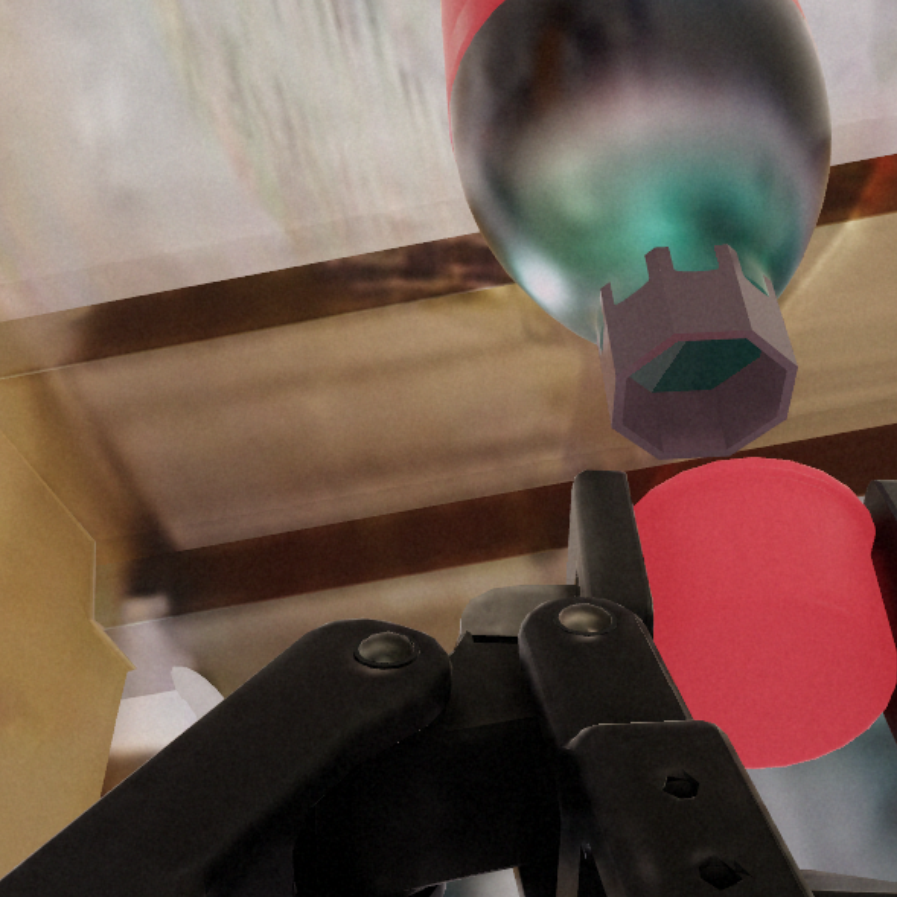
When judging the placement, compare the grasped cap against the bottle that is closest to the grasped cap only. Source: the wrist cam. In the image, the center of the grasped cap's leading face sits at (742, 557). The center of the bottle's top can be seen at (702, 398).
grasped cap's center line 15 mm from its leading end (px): (757, 649)
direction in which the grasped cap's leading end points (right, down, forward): [0.01, -0.60, 0.80]
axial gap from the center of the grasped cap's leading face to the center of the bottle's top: 24.0 mm
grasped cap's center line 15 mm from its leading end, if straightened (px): (768, 660)
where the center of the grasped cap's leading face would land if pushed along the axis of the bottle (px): (706, 417)
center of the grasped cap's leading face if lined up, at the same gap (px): (738, 539)

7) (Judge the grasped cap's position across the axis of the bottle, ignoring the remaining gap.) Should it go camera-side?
Yes.

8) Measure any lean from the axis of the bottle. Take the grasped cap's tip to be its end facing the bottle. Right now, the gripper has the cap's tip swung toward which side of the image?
Right

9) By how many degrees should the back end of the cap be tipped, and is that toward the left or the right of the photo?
3°, toward the right.

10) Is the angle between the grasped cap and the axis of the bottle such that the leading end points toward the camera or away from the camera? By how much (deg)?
9° away

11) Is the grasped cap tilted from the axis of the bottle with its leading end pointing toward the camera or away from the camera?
away
